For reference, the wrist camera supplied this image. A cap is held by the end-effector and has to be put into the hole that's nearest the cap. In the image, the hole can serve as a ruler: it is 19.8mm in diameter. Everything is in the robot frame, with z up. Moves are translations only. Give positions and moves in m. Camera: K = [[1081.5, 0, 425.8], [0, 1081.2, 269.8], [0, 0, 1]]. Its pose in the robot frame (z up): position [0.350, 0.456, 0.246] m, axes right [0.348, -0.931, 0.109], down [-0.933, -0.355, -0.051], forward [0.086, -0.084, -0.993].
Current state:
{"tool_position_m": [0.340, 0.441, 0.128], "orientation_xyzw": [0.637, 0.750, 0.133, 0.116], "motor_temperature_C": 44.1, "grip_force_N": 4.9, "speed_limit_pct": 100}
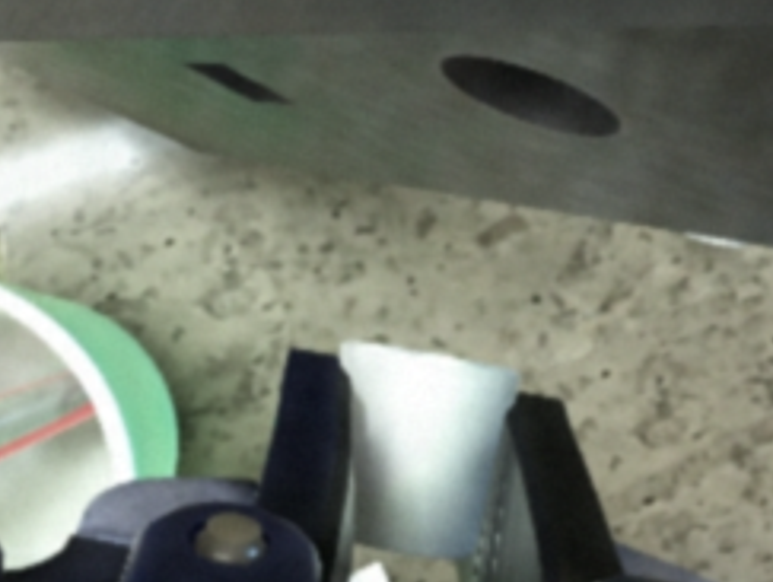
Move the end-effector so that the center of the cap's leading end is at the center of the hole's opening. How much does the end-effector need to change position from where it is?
[0.028, 0.000, 0.003]
